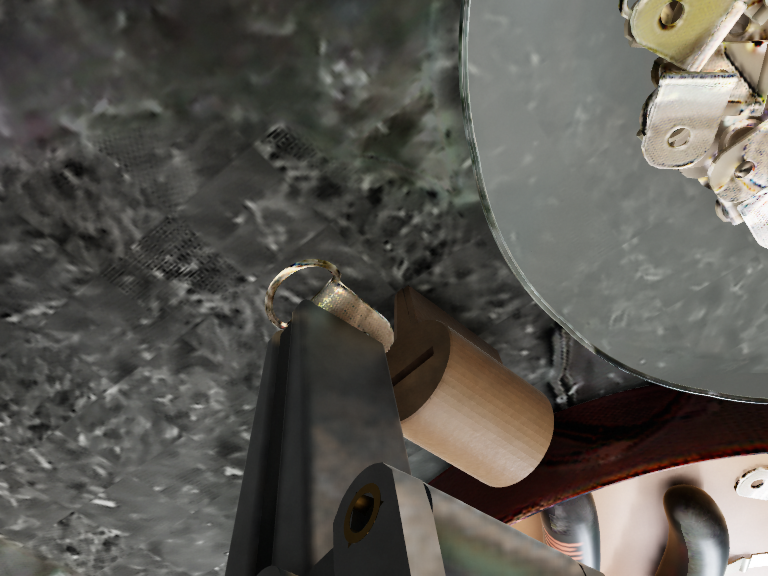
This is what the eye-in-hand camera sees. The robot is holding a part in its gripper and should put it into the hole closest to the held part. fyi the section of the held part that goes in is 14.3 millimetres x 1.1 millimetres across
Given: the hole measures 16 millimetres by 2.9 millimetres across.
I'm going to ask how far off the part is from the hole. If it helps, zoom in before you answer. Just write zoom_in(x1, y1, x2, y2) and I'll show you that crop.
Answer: zoom_in(210, 190, 490, 470)
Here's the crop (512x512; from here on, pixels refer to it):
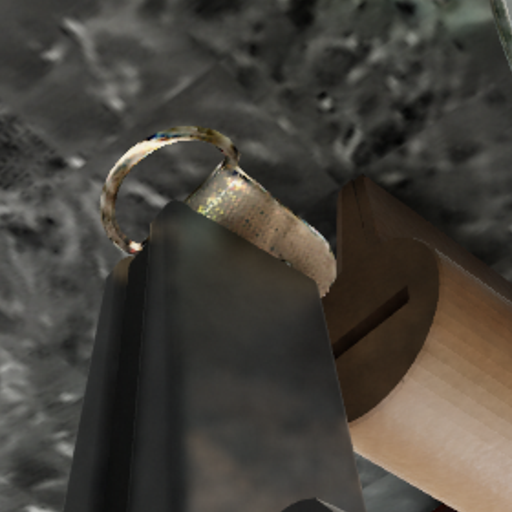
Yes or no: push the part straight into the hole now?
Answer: No. Swing the part's rear end 5 deg toward the bottom of the picture, pivoting on its leading end. Twist it 12 deg clockwise, as seen from its rear end. Then push it straight in.
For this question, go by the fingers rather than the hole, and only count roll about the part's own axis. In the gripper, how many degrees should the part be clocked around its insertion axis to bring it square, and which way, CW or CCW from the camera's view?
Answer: 6° CW
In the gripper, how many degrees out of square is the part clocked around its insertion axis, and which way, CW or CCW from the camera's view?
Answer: 6° CCW
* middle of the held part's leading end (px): [314, 304]
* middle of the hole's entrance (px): [362, 329]
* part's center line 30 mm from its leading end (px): [124, 156]
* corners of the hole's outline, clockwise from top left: [318, 356], [407, 284], [409, 301], [319, 372]
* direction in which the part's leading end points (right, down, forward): [0.70, 0.59, 0.41]
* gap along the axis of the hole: 7.8 mm
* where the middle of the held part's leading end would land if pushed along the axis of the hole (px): [360, 333]
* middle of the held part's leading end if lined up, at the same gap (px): [315, 299]
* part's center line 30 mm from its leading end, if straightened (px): [112, 175]
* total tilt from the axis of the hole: 5 deg
